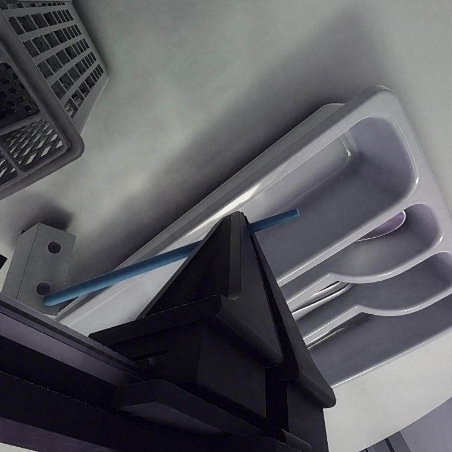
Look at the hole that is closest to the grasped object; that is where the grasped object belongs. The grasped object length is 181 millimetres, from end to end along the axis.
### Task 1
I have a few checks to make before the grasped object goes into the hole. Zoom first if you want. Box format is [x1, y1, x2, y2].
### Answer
[0, 260, 100, 360]
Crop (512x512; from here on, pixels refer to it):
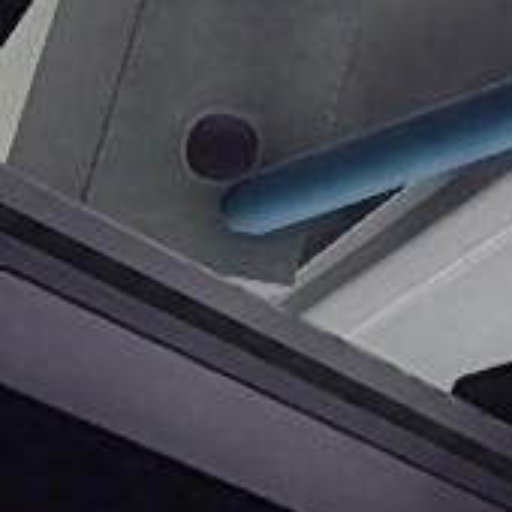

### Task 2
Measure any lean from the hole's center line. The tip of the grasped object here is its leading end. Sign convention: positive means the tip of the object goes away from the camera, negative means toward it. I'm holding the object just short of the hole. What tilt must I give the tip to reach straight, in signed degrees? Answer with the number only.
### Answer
6

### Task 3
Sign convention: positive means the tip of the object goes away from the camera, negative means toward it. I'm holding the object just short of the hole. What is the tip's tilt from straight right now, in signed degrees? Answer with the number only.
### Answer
-6
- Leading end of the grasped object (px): (247,207)
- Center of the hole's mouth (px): (222,147)
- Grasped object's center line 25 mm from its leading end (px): (359,167)
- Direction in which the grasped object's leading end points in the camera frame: [-0.82, 0.31, 0.48]
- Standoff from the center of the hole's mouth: 1.9 mm
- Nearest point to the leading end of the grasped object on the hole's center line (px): (229,144)
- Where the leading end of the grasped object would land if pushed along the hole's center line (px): (240,209)
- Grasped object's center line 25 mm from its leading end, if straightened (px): (340,174)
